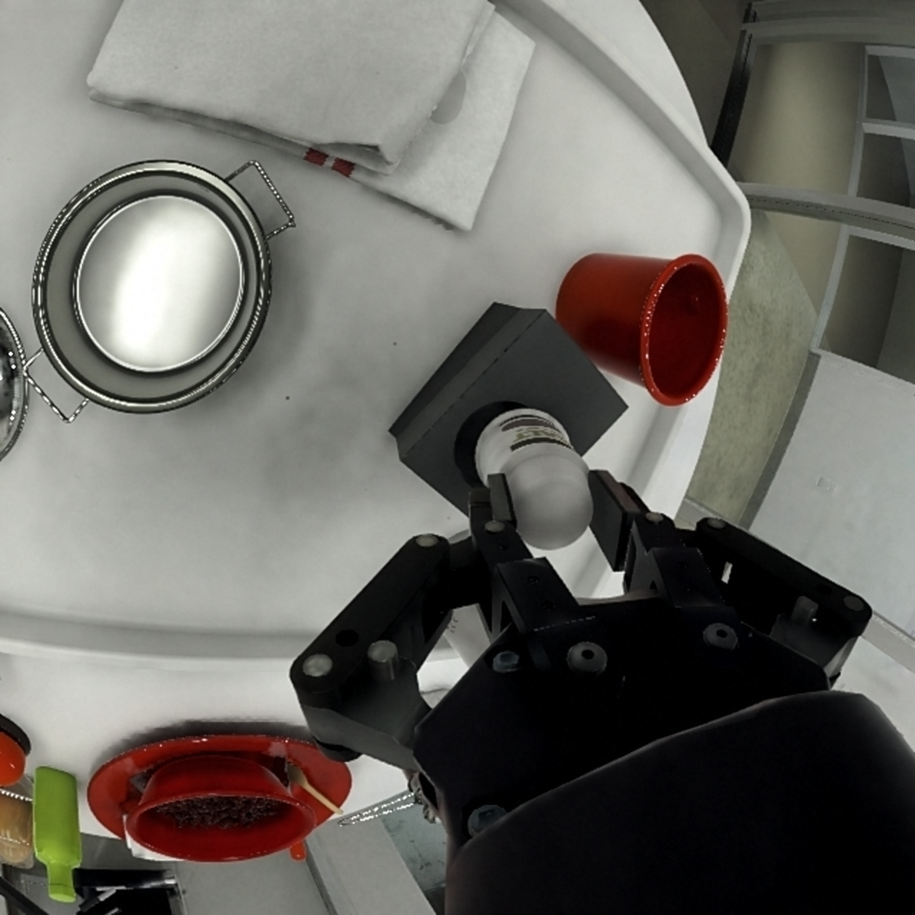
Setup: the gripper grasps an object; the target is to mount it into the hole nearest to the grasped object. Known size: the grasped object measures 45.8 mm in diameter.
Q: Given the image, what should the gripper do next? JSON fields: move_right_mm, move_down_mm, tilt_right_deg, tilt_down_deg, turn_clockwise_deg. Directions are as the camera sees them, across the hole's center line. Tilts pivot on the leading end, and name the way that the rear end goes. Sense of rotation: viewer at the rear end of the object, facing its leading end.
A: {"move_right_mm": -8.7, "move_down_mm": -1.6, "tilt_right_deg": 9, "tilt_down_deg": 1, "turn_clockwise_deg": 0}
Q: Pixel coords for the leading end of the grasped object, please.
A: (523, 455)
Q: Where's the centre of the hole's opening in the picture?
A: (502, 449)
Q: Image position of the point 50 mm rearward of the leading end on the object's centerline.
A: (544, 495)
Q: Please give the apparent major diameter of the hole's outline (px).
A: 99 px
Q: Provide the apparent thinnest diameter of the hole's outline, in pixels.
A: 90 px
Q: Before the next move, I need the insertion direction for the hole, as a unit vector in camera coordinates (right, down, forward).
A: [-0.17, -0.31, 0.93]
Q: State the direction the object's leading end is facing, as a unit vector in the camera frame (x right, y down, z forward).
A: [-0.02, -0.31, 0.95]
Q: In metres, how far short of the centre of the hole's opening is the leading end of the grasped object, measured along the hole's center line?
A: 0.0057 m
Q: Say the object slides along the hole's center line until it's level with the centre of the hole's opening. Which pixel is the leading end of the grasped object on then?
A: (519, 451)
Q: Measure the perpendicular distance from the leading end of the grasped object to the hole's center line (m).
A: 0.0088 m
